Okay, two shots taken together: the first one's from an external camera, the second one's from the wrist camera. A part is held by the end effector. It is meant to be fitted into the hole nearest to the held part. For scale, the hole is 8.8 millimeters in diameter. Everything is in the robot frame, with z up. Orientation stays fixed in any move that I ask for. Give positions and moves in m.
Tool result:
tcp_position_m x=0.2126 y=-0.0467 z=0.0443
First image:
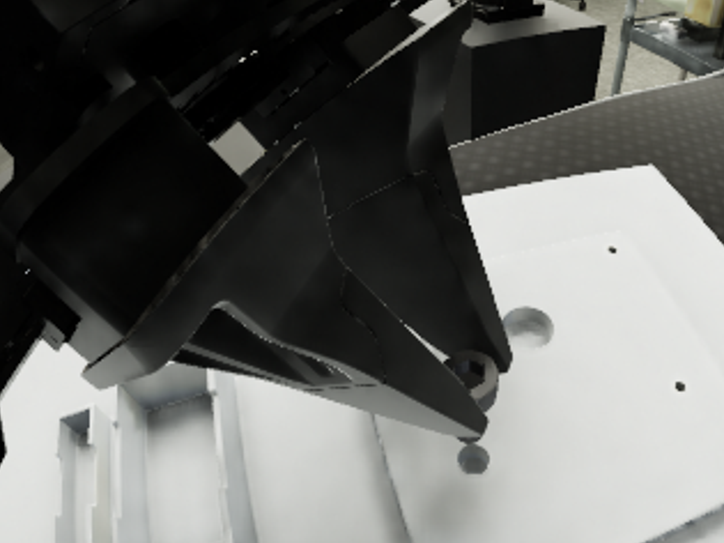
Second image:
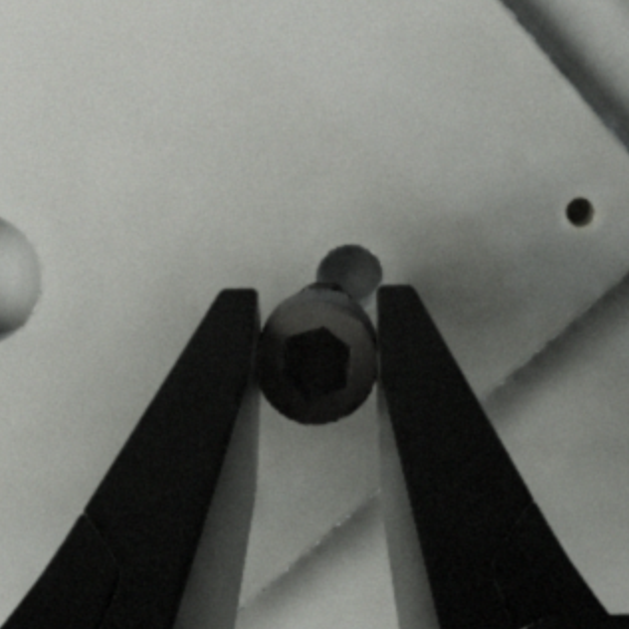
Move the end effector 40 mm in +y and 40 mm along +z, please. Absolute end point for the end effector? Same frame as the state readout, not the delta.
x=0.2126 y=-0.0067 z=0.0843
